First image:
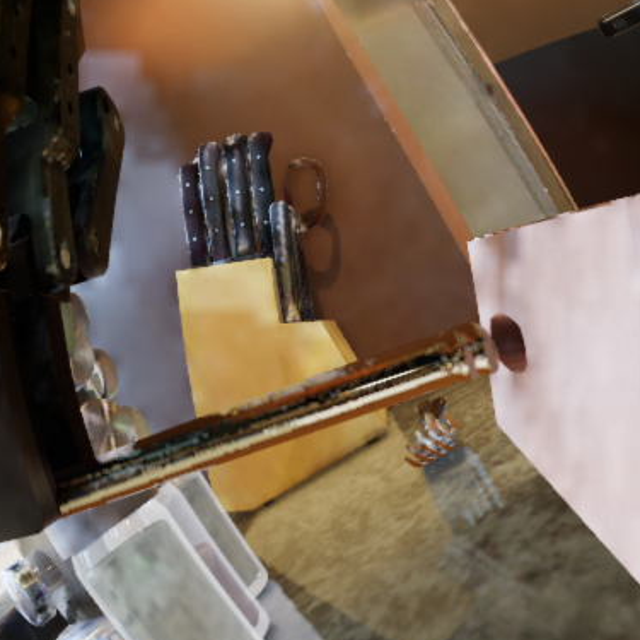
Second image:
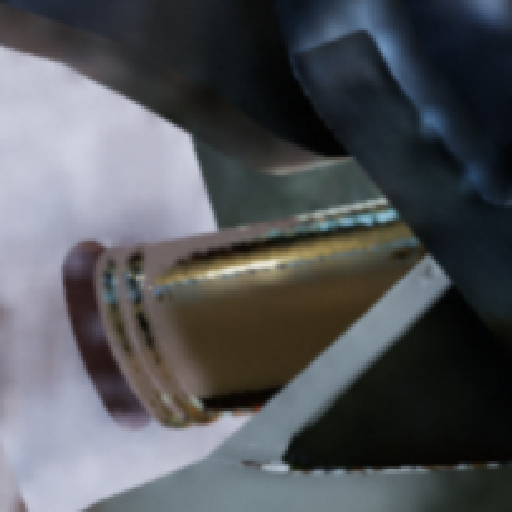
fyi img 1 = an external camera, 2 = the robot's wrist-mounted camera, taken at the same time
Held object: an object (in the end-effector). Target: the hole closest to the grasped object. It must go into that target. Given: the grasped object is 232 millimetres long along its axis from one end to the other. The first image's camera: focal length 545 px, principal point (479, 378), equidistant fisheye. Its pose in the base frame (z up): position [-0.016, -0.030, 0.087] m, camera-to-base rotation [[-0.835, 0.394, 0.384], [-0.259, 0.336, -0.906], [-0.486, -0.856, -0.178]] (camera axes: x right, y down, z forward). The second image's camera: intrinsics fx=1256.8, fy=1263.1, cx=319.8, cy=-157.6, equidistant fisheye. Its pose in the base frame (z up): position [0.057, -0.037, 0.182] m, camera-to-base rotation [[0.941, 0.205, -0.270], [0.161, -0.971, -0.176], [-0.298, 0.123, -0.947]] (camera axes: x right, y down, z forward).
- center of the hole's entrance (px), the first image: (506, 342)
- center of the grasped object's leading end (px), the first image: (485, 344)
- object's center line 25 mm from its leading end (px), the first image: (341, 393)
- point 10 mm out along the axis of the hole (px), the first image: (448, 354)
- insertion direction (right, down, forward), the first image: [0.96, -0.20, 0.17]
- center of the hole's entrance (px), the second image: (112, 337)
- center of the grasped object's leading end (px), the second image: (131, 341)
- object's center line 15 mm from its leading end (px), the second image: (233, 324)
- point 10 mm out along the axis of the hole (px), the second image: (173, 339)
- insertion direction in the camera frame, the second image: [-0.75, 0.25, 0.61]
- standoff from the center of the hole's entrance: 3 mm
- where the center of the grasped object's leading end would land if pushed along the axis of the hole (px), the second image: (110, 340)
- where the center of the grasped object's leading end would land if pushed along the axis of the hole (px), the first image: (505, 340)

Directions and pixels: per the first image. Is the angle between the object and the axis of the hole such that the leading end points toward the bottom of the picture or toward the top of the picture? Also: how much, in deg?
7° up

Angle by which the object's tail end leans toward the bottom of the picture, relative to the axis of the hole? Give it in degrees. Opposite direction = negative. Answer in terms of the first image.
+7

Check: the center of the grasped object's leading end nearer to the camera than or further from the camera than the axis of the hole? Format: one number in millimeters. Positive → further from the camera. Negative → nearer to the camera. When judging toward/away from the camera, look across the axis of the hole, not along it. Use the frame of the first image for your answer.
0

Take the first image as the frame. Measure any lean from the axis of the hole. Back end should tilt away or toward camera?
away

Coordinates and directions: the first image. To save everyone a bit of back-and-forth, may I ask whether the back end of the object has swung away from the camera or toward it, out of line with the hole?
Toward
